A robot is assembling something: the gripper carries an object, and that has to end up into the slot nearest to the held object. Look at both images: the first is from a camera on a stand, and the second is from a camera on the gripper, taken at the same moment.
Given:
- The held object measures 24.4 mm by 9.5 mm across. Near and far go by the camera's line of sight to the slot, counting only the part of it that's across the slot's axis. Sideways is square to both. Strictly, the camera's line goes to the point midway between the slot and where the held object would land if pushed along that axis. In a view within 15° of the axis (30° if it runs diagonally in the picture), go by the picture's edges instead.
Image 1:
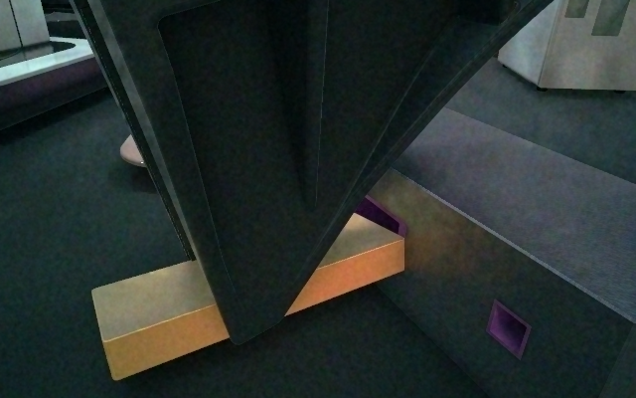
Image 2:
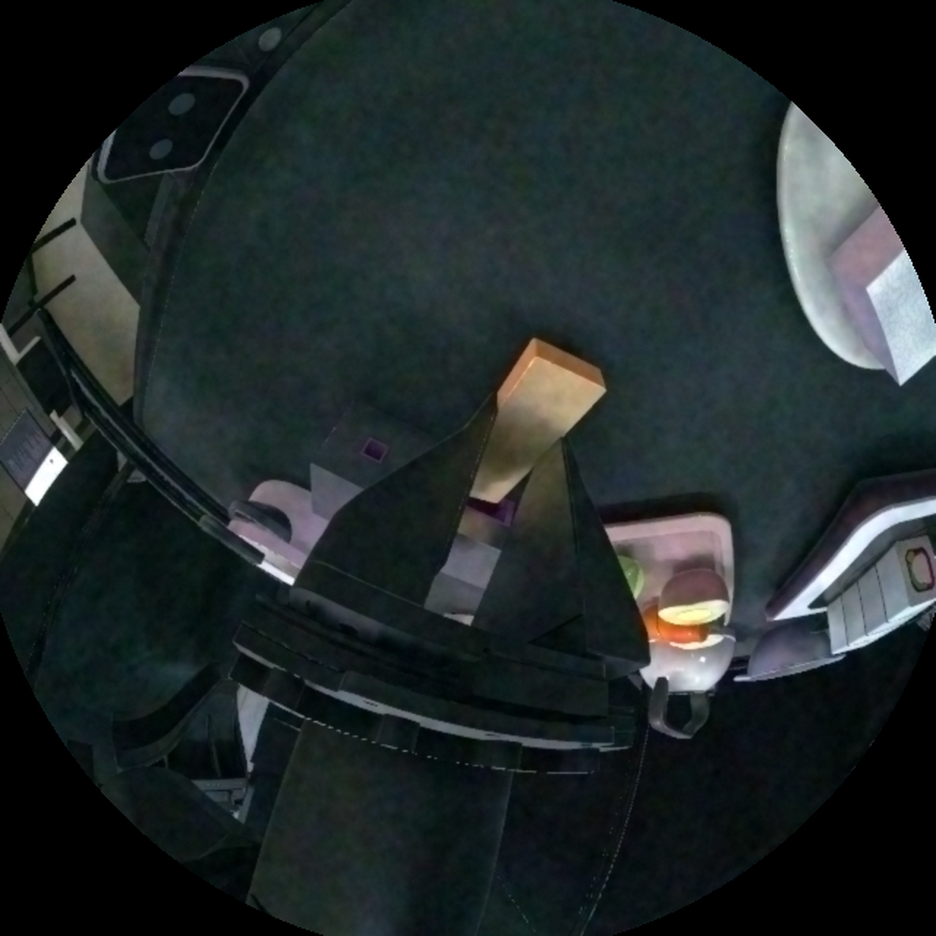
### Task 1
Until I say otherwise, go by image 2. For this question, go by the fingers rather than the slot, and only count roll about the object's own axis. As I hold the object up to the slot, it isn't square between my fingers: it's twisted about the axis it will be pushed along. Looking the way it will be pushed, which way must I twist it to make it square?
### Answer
Clockwise

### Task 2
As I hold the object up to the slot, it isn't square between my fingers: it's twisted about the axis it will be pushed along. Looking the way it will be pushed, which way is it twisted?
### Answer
Counterclockwise

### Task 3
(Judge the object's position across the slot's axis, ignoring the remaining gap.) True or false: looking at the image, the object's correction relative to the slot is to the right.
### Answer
True

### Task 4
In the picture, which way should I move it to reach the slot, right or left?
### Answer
right

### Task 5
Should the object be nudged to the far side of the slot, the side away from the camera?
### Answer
No

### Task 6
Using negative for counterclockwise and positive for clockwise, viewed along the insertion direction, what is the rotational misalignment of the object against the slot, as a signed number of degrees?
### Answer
-11°

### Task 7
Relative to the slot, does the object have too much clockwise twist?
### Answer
No.
